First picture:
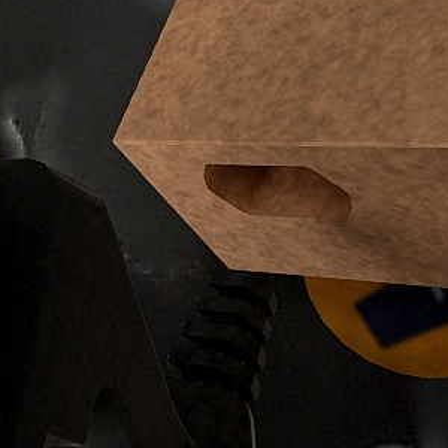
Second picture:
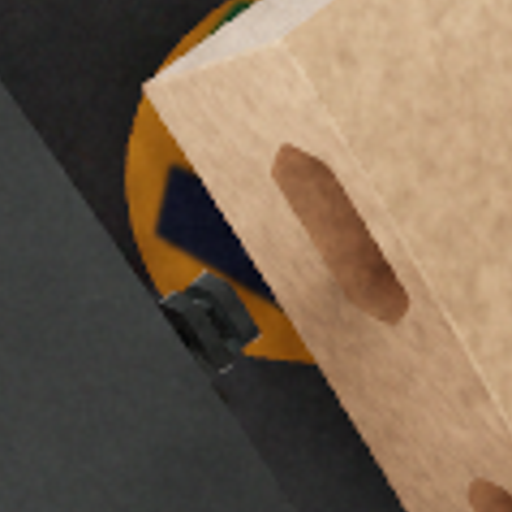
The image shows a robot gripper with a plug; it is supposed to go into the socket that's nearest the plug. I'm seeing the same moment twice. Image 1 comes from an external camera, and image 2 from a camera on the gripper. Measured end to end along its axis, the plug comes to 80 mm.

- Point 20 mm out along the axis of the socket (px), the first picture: [234, 304]
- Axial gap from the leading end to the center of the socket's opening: 16 mm
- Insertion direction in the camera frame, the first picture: [0.36, -0.80, 0.48]
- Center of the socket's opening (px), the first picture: [276, 192]
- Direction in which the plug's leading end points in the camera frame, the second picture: [0.79, -0.58, 0.20]
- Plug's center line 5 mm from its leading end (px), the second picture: [196, 332]
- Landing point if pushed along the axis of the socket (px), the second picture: [325, 229]
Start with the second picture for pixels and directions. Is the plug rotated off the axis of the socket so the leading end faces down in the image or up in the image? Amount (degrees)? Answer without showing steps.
Up, 1 degree
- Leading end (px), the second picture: [228, 307]
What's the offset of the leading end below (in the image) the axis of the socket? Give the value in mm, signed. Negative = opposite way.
-2
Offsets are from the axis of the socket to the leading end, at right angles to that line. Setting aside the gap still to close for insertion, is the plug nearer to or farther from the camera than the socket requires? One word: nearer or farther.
farther
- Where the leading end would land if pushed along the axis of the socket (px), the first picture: [276, 200]
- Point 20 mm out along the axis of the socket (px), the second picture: [215, 337]
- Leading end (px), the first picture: [244, 287]
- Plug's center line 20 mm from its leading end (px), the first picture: [201, 408]
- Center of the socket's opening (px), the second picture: [339, 236]
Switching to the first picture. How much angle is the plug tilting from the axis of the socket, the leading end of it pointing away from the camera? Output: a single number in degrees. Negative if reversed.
+1
